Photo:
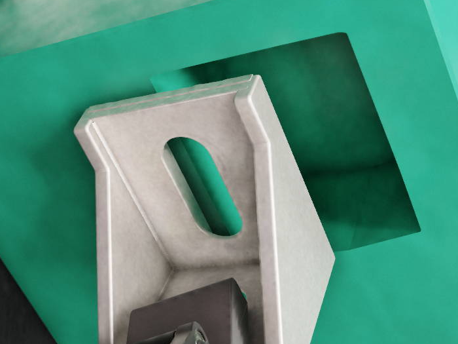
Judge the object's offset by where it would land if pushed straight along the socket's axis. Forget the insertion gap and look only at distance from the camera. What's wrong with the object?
Too far from the camera.
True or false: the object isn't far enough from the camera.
False
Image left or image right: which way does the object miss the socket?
Image left
